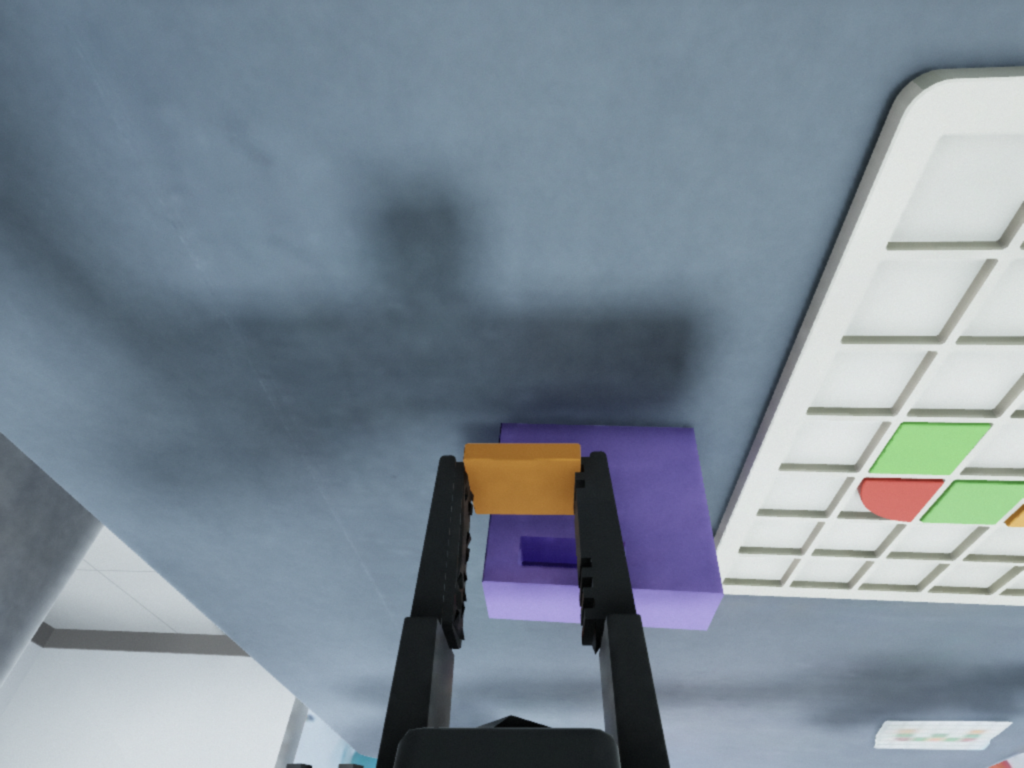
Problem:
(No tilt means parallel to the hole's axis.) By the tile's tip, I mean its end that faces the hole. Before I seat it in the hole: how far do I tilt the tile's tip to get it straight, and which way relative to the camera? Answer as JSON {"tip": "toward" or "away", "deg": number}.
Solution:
{"tip": "toward", "deg": 4.3}

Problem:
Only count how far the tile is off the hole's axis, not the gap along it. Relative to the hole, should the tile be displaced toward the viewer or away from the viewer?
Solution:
Away from the viewer

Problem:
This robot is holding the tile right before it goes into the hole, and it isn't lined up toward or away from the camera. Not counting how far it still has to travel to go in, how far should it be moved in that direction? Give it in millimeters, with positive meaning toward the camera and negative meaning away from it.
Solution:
-1 mm

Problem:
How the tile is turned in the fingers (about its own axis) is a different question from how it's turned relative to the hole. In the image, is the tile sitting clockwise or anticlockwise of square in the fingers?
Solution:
clockwise

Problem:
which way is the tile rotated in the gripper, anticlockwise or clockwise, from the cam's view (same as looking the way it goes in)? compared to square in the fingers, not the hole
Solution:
clockwise

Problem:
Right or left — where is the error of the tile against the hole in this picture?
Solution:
Left

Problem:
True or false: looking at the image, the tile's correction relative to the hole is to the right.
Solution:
True

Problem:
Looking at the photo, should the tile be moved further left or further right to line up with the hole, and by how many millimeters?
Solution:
Further right, 12 mm

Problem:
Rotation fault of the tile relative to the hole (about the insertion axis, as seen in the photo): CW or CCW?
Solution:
CCW
